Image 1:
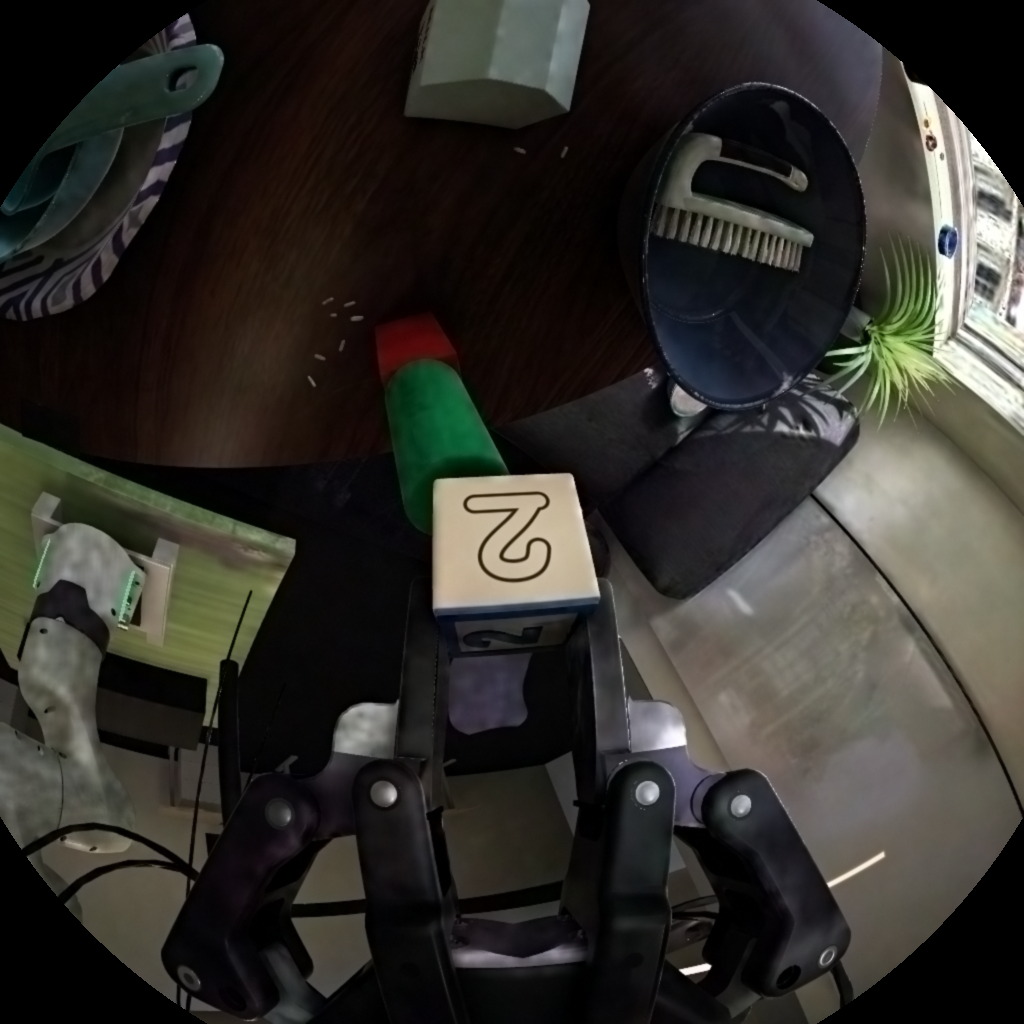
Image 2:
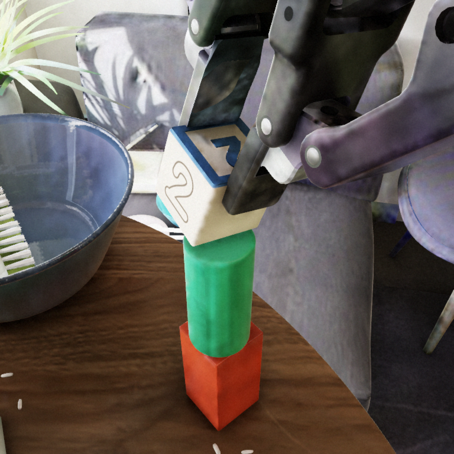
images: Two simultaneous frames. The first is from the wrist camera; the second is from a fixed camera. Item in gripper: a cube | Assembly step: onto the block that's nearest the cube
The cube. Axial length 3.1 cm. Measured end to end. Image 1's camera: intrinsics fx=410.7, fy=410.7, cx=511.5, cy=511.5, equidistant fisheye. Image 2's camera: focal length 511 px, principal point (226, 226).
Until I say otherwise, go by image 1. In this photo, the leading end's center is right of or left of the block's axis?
right

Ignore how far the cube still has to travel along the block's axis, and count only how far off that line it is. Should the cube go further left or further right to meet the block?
left

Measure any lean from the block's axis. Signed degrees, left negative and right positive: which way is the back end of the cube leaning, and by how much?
-14.9°

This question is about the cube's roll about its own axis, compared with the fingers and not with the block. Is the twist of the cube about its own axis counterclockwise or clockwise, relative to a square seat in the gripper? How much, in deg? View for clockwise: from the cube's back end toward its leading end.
counterclockwise, 1.0°

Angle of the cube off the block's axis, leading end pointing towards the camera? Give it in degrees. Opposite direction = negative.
7.7

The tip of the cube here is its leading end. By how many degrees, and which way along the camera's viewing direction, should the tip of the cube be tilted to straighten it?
7.7° away from the camera
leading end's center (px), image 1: (501, 514)
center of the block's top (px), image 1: (460, 500)
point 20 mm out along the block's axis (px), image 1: (481, 557)
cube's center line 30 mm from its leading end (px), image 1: (514, 631)
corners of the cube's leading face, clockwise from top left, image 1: (433, 477), (573, 470), (554, 542), (444, 548)
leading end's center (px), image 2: (206, 209)
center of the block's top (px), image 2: (219, 237)
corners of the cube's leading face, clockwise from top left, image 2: (153, 190), (218, 176), (258, 228), (191, 248)
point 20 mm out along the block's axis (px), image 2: (218, 197)
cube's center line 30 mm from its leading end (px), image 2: (227, 150)
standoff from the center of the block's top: 8.8 mm
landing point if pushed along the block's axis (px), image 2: (206, 226)
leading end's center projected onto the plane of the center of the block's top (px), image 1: (491, 491)

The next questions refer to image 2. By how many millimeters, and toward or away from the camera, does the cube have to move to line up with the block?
6.9 mm toward the camera.
